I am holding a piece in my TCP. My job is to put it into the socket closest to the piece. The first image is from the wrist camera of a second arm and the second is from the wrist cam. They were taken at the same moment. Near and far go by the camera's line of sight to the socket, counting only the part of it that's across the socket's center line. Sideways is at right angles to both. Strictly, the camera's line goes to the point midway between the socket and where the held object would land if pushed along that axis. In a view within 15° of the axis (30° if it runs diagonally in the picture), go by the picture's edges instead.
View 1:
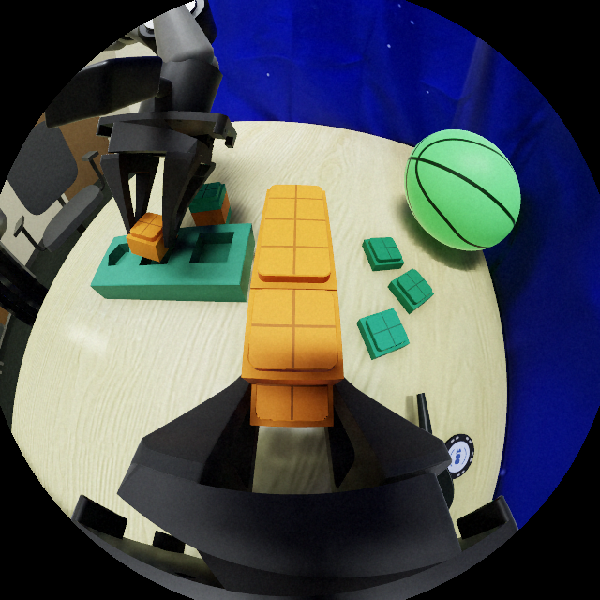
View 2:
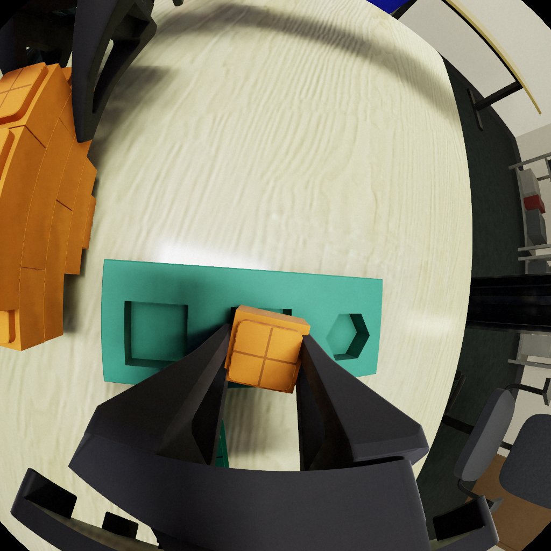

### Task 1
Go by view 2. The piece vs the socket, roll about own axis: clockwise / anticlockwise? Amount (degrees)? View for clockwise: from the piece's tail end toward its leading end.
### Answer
Clockwise, 9.5°
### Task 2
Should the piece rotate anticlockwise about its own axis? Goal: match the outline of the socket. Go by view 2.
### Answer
Yes
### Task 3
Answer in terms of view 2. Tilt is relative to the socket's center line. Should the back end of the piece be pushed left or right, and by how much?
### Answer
Right, 15.6°
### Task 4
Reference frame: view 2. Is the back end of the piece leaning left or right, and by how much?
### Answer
Left, 15.6°
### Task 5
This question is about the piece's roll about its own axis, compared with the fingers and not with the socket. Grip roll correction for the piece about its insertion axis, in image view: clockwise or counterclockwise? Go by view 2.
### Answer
counterclockwise
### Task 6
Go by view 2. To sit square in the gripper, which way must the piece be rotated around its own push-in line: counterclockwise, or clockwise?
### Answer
It must be rotated counterclockwise, by 9.5 degrees.
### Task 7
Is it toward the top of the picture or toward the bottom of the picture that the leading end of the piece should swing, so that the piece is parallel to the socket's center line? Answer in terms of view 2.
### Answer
Down
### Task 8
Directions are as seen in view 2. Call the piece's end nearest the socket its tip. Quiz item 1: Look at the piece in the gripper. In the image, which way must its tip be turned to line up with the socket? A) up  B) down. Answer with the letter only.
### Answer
B
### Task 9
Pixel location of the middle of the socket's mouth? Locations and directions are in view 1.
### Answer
(158, 250)
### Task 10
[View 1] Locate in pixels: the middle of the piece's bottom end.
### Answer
(154, 244)
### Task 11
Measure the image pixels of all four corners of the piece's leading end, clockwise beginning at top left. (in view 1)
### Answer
(150, 229), (177, 236), (159, 262), (131, 253)
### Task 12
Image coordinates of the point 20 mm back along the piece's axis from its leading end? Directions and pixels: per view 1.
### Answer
(150, 227)
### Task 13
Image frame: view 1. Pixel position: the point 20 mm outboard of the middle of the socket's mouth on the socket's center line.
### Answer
(148, 234)
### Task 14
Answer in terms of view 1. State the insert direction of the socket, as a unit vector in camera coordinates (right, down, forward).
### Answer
[-0.04, 0.47, 0.88]
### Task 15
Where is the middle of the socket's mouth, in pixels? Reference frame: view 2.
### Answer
(260, 339)
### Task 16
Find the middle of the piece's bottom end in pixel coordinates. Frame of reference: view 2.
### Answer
(265, 342)
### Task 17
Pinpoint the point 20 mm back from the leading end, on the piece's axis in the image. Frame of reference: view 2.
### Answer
(265, 355)
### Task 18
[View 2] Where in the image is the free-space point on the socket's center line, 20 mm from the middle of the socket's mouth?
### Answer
(272, 348)
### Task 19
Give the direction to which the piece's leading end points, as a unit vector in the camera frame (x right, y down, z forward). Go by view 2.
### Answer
[-0.03, 0.00, 1.00]
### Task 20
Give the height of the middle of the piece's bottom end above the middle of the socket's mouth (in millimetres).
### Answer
7.5 mm
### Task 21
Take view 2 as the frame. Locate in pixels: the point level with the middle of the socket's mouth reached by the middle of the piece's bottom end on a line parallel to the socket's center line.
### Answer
(261, 339)
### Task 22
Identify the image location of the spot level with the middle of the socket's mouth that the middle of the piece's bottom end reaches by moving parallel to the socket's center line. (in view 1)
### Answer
(158, 249)
